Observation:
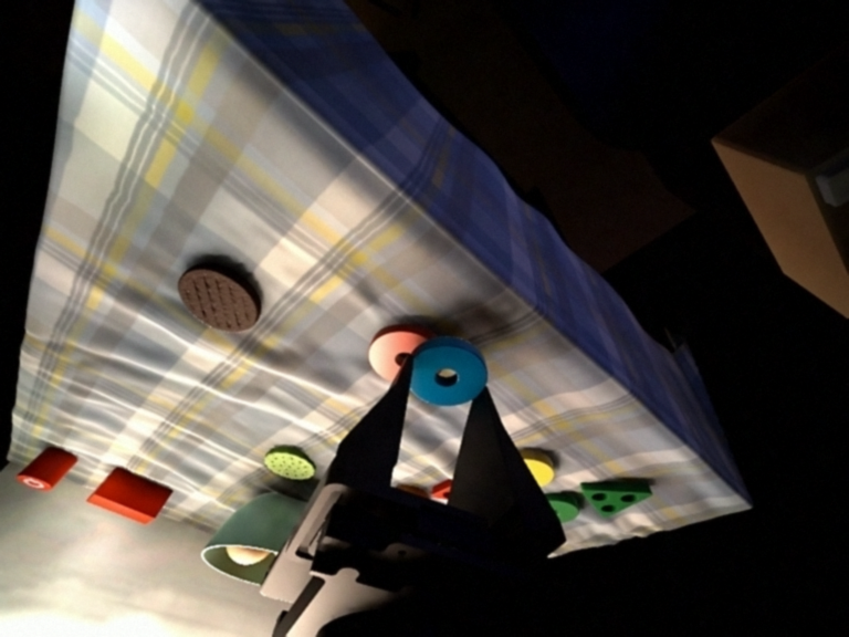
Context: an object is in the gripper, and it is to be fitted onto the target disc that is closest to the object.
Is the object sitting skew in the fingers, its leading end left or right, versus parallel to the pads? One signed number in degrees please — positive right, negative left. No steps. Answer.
0.1
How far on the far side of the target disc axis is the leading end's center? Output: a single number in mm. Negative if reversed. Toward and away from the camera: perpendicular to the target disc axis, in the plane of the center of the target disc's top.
-4.7
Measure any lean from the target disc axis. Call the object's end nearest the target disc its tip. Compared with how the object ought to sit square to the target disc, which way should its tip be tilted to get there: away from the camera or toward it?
Toward it
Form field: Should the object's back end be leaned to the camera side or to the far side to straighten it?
The back end should be leaned 4.8° to the far side.
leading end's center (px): (446, 368)
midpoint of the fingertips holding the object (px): (445, 378)
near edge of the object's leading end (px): (451, 336)
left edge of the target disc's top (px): (367, 355)
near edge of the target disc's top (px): (408, 331)
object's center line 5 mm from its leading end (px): (446, 374)
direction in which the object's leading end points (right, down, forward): [0.06, -0.55, 0.83]
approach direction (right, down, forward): [0.10, -0.61, 0.78]
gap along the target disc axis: 6.2 mm
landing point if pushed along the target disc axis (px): (446, 360)
